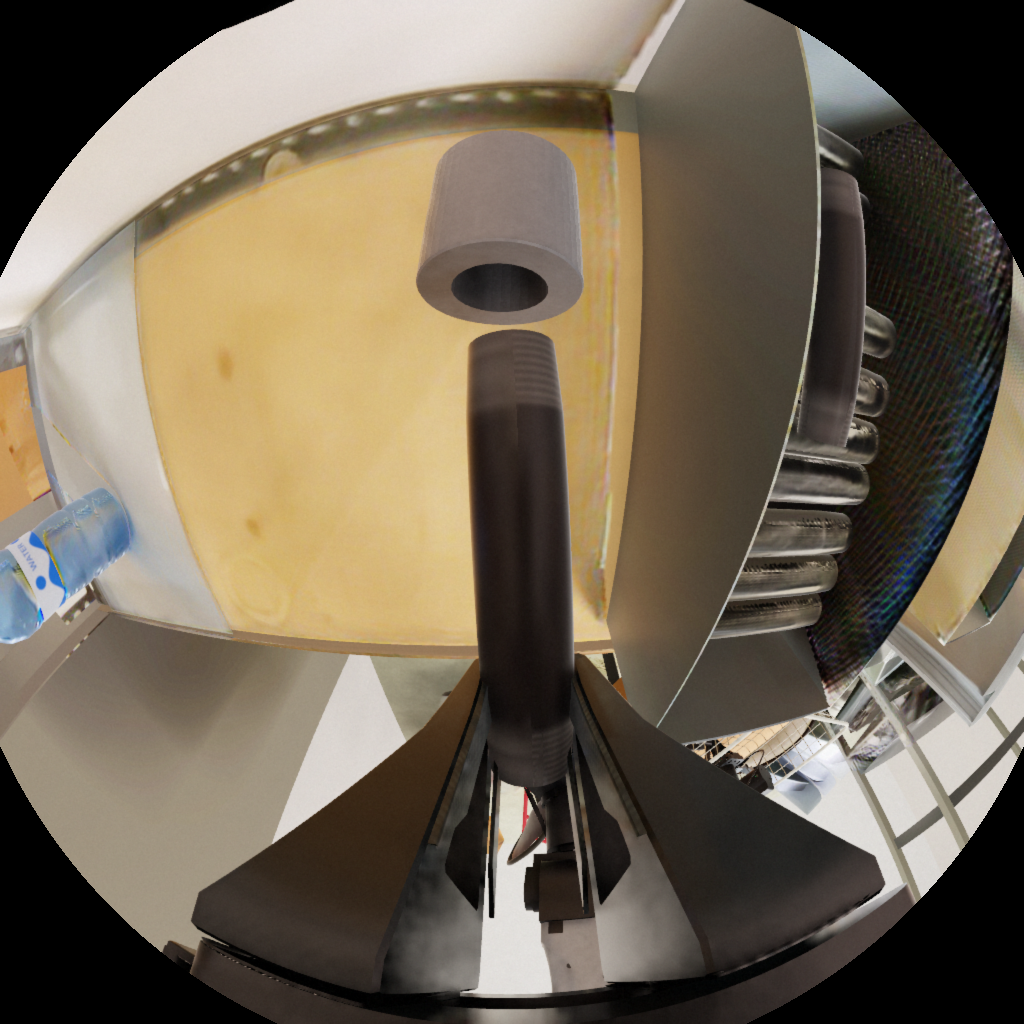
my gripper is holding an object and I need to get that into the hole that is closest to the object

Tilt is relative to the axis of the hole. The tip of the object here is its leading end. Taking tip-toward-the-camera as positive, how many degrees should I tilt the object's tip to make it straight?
2 degrees
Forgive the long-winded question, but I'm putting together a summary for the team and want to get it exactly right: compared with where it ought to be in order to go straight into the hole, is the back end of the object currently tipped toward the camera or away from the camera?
Toward
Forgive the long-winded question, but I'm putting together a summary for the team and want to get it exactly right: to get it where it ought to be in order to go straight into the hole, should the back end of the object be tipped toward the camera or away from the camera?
Away
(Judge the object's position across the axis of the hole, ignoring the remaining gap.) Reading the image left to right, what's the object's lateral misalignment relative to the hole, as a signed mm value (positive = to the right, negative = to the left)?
+3 mm
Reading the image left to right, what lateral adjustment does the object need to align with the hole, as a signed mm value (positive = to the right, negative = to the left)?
-3 mm
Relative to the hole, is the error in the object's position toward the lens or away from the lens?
Toward the lens
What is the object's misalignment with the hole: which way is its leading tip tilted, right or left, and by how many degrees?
Left, 4 degrees
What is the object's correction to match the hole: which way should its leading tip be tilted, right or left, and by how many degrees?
Right, 4 degrees
